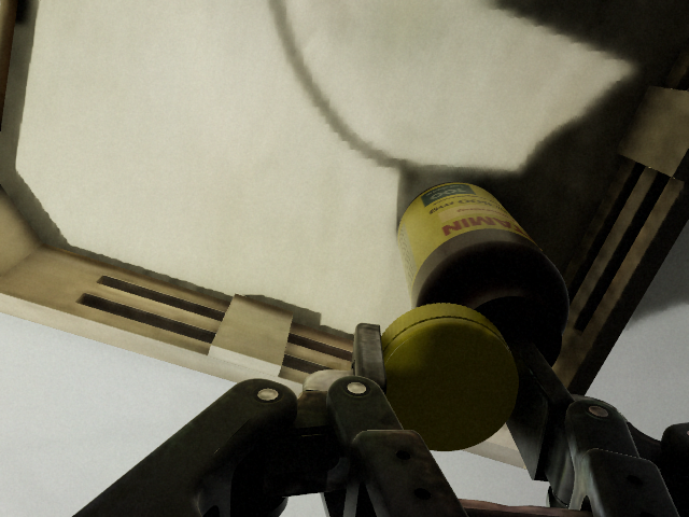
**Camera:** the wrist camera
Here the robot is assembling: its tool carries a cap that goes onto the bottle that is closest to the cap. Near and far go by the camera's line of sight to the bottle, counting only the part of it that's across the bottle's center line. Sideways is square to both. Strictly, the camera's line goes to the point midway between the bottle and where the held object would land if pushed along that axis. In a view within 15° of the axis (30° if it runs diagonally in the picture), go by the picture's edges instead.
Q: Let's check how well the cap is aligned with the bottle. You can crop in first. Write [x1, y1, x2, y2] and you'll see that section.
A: [210, 97, 630, 517]
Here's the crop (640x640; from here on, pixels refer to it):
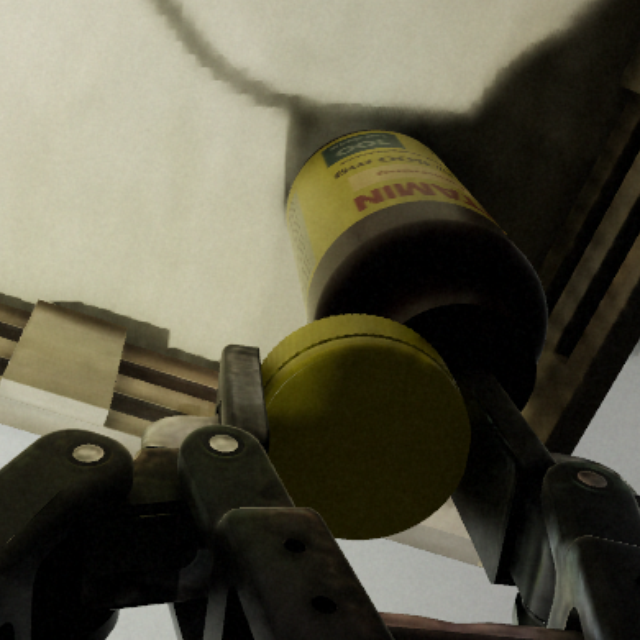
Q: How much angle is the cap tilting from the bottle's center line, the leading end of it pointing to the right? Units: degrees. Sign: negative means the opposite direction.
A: -2
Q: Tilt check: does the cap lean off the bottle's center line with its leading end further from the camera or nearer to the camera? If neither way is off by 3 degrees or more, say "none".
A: further
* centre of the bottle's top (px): (453, 378)
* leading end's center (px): (350, 410)
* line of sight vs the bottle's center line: 32 degrees
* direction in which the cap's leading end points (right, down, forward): [0.02, -0.28, 0.96]
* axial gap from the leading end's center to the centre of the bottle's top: 4.7 mm
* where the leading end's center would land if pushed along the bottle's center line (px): (347, 397)
